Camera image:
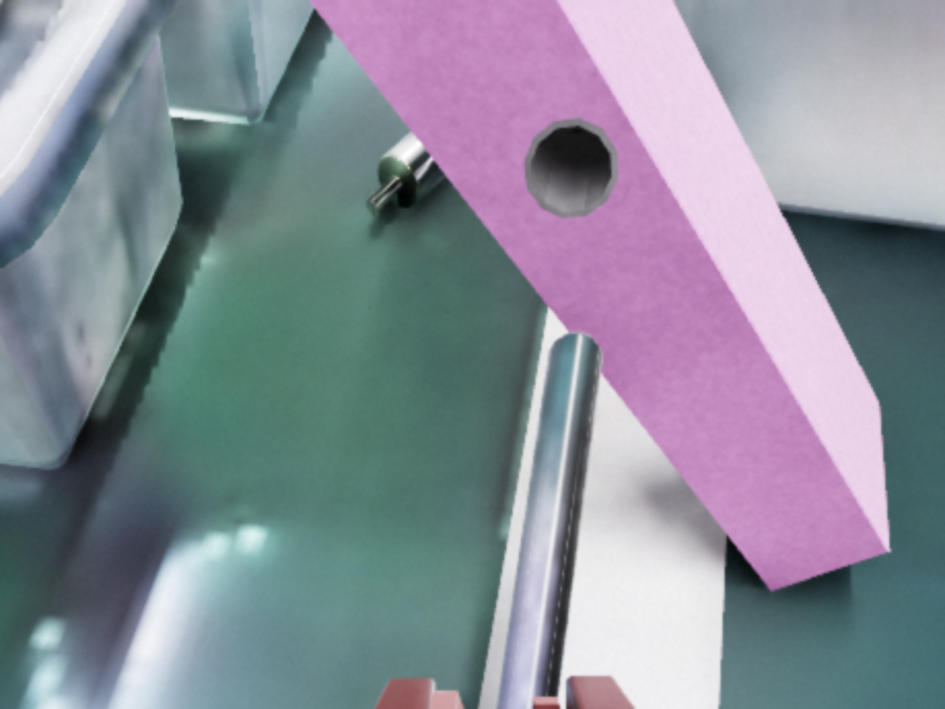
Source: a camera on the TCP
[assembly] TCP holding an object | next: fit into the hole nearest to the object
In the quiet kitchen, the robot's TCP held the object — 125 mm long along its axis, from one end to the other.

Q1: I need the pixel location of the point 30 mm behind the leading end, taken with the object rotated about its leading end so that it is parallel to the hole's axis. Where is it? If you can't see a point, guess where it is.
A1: (547, 572)
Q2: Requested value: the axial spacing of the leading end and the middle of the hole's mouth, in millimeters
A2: 23.4 mm
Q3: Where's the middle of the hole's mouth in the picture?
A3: (570, 170)
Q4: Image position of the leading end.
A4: (577, 344)
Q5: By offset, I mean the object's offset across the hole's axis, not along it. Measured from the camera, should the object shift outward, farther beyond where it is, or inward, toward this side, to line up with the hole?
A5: Inward
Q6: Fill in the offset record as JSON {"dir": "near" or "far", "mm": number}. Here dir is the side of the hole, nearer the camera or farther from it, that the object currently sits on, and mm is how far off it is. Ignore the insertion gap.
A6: {"dir": "far", "mm": 3.5}
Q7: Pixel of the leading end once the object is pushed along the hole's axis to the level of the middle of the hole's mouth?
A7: (595, 205)
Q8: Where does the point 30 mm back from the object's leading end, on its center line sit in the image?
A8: (540, 607)
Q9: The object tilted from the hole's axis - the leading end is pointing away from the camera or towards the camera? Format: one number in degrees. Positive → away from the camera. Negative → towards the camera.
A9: -11.9
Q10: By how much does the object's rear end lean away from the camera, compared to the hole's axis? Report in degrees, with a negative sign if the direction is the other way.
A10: 11.9
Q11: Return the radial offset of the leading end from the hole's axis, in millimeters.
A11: 4.8 mm
